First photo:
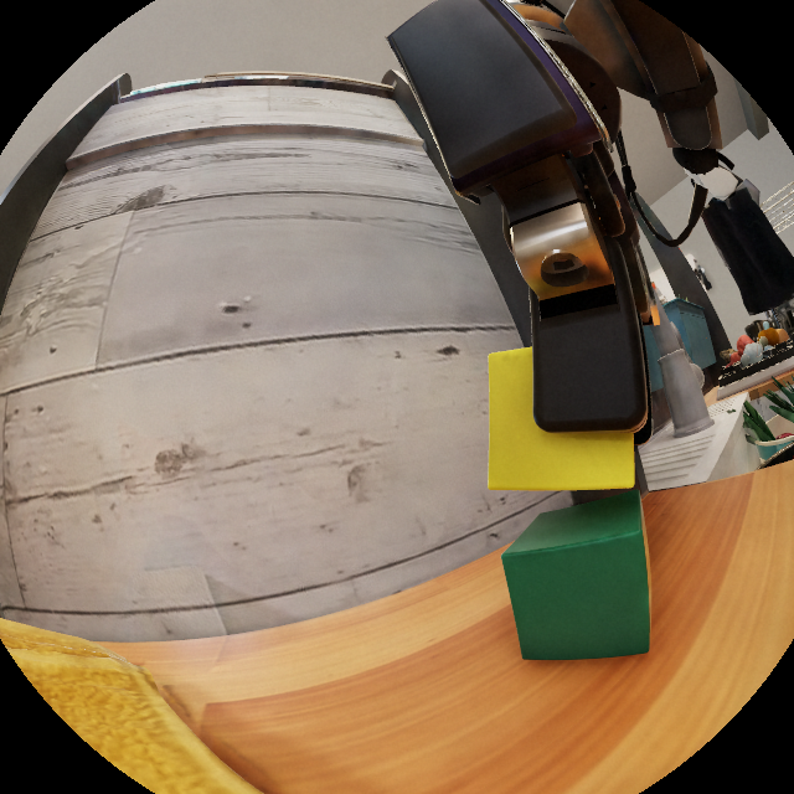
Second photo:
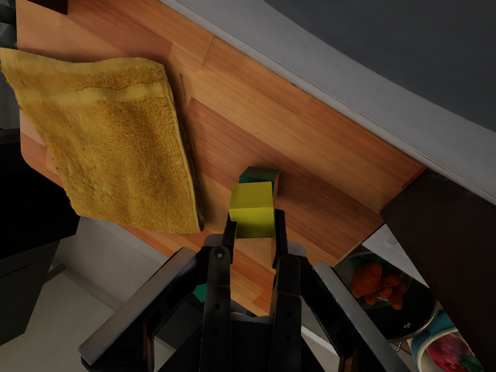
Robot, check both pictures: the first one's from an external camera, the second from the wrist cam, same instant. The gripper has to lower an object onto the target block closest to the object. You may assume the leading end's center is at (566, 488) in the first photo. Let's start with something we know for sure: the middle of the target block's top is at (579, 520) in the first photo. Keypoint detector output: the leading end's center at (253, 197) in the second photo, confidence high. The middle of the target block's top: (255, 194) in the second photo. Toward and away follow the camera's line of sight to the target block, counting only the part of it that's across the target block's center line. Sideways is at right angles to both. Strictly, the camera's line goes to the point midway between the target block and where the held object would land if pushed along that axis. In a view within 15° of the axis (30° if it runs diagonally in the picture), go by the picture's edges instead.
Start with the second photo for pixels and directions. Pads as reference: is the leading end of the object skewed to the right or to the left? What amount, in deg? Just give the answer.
Left, 1 degree

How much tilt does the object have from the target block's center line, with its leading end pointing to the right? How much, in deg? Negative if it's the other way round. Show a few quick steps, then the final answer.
Leading end at (253, 197)
20 mm back along its center line: (253, 214)
If it were straight, that would be at (246, 209)
The difference has a component of 8.3 px to the right
At about 1.41 px/mm, that's 8.3 / 1.41 = 5.9 mm
Its back end leans asin(5.9 / 20) = 17° that way, so its leading end points to the left
Answer: -17

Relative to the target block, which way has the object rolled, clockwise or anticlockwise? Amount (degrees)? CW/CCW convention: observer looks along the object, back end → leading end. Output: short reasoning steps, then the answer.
Across its leading end, its midline runs from (235, 198) to (272, 196)
Matched to the target block, that would run from (235, 196) to (272, 198)
So it's rolled about 6° anticlockwise
Answer: Anticlockwise, 6 degrees

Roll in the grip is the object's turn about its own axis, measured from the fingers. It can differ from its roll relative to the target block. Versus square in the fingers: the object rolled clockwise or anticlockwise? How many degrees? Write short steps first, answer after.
Across its leading end, its midline runs from (235, 198) to (272, 196)
Square in the fingers, that would run from (235, 195) to (272, 199)
So it's rolled about 11° anticlockwise
Answer: Anticlockwise, 11 degrees

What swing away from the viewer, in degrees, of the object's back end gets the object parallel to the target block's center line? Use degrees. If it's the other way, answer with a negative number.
-6

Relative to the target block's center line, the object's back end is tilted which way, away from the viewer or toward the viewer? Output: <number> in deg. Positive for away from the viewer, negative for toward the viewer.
6

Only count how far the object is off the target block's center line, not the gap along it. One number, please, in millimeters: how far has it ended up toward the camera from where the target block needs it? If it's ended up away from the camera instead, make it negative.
+1.7 mm

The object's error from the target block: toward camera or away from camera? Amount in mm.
Toward camera, 1.7 mm.
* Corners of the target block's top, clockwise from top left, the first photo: (538, 512), (639, 487), (642, 529), (498, 555)
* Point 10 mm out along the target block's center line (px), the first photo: (570, 478)
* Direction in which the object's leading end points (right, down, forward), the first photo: [-0.06, 0.97, -0.25]
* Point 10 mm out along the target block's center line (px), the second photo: (252, 200)
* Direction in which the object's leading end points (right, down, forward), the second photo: [0.05, -0.58, 0.81]
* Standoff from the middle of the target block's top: 7.9 mm
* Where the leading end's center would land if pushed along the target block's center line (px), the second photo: (256, 193)
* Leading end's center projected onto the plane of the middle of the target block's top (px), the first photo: (573, 520)

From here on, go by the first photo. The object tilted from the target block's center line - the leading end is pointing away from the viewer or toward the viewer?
Toward

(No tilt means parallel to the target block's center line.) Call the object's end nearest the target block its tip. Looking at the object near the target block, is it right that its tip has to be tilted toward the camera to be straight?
No

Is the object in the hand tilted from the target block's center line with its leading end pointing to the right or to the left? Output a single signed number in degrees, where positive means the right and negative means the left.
-15

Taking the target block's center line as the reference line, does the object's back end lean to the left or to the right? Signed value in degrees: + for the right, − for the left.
15
